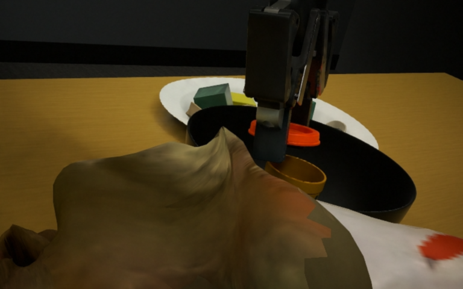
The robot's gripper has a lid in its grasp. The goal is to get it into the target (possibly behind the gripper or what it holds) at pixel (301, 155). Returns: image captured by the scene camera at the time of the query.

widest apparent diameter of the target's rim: 233 px
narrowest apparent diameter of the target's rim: 80 px
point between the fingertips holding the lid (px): (279, 158)
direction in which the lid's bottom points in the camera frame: [-0.17, 0.97, 0.18]
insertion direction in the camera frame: [-0.25, 0.90, 0.35]
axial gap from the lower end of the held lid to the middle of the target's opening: 12.0 mm
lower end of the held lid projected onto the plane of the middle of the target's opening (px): (279, 153)
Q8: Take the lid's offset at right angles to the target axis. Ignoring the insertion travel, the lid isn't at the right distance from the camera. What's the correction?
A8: Move it farther from the camera.
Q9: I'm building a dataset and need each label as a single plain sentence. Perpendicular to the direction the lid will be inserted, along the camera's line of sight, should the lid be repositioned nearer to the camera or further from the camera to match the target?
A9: It should be repositioned further from the camera.
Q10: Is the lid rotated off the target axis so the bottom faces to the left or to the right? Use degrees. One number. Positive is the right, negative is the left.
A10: 6.0
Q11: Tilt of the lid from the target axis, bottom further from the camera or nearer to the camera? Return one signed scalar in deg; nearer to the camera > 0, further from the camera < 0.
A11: 9.4
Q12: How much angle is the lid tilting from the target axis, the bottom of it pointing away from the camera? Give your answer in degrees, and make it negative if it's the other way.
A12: -9.4
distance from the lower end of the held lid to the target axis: 18.4 mm
